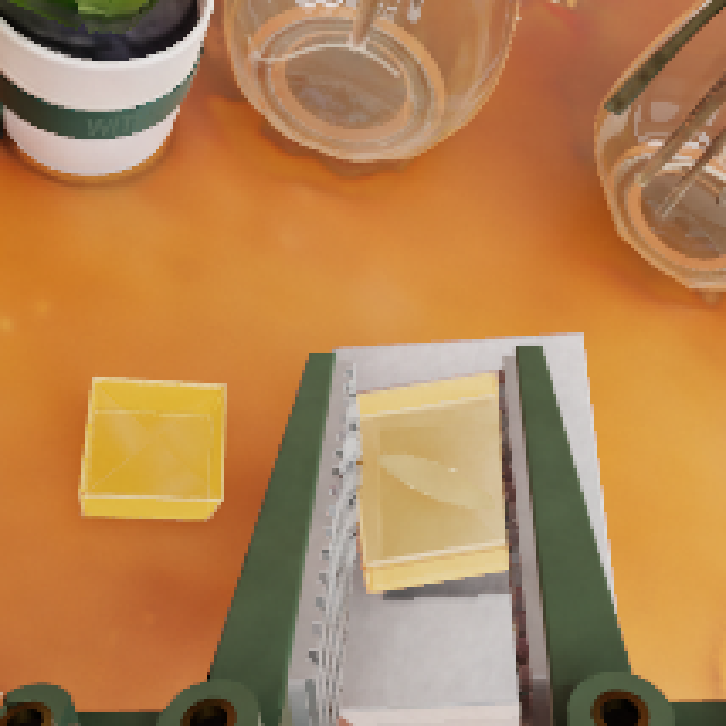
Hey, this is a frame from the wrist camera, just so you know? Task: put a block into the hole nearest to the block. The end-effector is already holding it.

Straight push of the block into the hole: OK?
No. Twist the block 6 degrees clockwise, as seen from its tail end. Shift the block 4 mm to the right and 1 mm toward the bottom of the picture. Then guide it straight in.
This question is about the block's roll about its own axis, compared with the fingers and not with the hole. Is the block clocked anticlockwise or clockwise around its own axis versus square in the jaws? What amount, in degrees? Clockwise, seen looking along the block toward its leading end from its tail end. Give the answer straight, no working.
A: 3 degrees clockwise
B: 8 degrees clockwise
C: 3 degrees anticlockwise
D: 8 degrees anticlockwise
D
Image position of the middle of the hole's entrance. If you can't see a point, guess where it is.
x=462, y=499
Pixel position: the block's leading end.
x=436, y=489
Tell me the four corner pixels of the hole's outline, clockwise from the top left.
x=374, y=414, x=539, y=404, x=558, y=590, x=379, y=600
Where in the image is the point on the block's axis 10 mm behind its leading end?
x=434, y=474
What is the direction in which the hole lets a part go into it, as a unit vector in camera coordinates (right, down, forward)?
[0.07, 0.48, 0.87]
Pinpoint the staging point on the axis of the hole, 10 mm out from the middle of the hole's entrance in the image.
x=460, y=485
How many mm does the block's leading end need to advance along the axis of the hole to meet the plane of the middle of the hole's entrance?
Unclear when looking along the axis: probably 0 to 5 mm. A look from the side would help.
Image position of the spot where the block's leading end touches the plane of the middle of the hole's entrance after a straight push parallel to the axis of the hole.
x=437, y=491
